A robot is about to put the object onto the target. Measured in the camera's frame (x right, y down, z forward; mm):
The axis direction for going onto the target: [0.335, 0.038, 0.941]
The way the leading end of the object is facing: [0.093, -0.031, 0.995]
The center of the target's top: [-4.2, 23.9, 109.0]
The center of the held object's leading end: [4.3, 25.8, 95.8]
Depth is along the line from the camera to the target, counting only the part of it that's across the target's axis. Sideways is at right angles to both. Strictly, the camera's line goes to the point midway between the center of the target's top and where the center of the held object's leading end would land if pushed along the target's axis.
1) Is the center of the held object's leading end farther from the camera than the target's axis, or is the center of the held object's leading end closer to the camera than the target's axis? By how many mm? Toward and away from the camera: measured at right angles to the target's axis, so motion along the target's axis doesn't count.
Closer, 9 mm
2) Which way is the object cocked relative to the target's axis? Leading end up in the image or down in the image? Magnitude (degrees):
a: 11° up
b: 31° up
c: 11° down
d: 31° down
a
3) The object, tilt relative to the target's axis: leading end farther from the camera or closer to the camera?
Farther
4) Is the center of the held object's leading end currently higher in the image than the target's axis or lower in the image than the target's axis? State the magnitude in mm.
Lower, 8 mm
